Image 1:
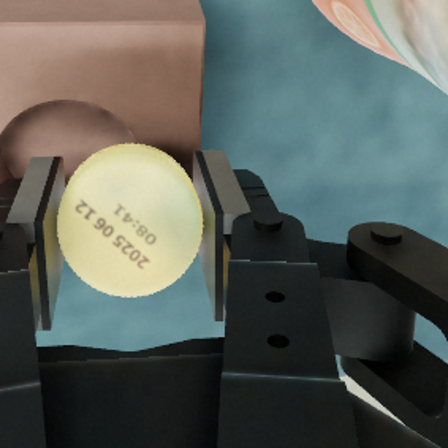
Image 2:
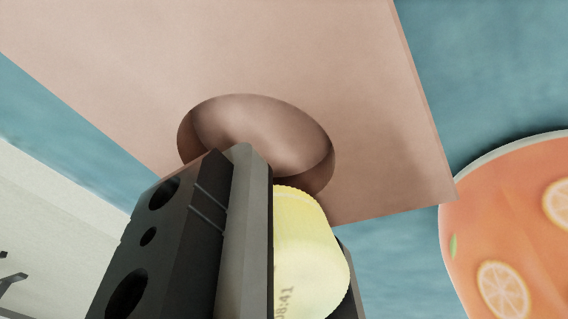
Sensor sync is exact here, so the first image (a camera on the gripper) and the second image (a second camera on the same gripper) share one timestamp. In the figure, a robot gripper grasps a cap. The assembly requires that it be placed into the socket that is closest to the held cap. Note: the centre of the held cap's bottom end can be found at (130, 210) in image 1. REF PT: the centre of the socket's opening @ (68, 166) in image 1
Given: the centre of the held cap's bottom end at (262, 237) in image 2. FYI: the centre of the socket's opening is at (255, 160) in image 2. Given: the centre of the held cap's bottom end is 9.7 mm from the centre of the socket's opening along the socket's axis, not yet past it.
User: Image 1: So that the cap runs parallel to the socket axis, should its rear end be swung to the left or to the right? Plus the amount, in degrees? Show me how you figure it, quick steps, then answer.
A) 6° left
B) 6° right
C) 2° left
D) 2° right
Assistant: Leading end at (130, 210)
10 mm back along its center line: (130, 219)
If it were straight, that would be at (130, 237)
The difference has a component of 1.7 px to the left
At about 4.69 px/mm, that's 1.7 / 4.69 = 0.4 mm
Its rear end leans asin(0.4 / 10) = 2° that way, so its leading end points to the right
Answer: D
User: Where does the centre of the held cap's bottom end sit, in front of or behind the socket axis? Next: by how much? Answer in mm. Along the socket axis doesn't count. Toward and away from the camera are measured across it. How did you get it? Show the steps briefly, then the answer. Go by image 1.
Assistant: Image 1: leading end at (130, 210), socket at (68, 166)
Image 2: leading end at (262, 237), socket at (255, 160)
Let g be the gap along the axis, d the offset away from image 1's camera, and s the offset to the right in image 1
s ≈ 14.8 mm
In image 1 it looks 8.3 mm out along the axis: 0.53 g + 0.85 d - 0.07 s = 8.3
In image 2 it looks 5.8 mm across the axis (right is positive): -0.76 d + 0.66 s = 5.8
Solving: g = 9.2 mm, d = 5.2 mm
Answer: Behind, 5.2 mm
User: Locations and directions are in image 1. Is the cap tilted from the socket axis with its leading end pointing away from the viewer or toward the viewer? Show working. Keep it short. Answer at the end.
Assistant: Leading end at (130, 210)
10 mm back along its center line: (130, 219)
If it were straight, that would be at (130, 237)
The difference has a component of 15.6 px toward the viewer
At about 3.83 px/mm, that's 15.6 / 3.83 = 4.1 mm
Its rear end leans asin(4.1 / 10) = 24° that way, so its leading end points away from the viewer
Answer: Away
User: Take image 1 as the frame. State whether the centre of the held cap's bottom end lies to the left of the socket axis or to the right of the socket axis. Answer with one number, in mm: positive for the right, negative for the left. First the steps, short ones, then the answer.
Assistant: Leading end at (130, 210), socket at (68, 166)
Gap along the axis ≈ 9.7 mm
Pushed straight in, it lands at (129, 187)
Its miss has a component of 62.7 px to the right
Scale that way ≈ 4.23 px/mm
Offset = 62.7 / 4.23 = 14.8 mm
Answer: 14.8
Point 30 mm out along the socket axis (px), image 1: (57, 246)
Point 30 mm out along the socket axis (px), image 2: (219, 304)
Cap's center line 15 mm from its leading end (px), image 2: (276, 294)
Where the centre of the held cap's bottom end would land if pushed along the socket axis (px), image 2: (268, 203)
